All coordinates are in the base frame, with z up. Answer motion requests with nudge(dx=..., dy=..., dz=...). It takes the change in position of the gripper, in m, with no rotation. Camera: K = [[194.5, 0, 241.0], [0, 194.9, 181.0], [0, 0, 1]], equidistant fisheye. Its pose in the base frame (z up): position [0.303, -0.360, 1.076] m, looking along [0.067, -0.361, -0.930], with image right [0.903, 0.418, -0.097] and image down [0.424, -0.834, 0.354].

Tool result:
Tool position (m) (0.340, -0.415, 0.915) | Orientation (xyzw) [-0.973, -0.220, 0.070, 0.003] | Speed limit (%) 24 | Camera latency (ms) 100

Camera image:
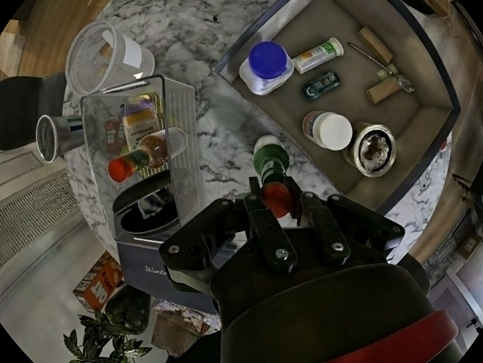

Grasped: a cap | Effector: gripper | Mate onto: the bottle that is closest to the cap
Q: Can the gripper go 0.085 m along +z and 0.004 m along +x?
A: nudge(dx=0.004, dy=0.000, dz=0.085)
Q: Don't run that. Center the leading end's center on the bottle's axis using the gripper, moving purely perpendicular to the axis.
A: nudge(dx=0.002, dy=0.003, dz=0.000)
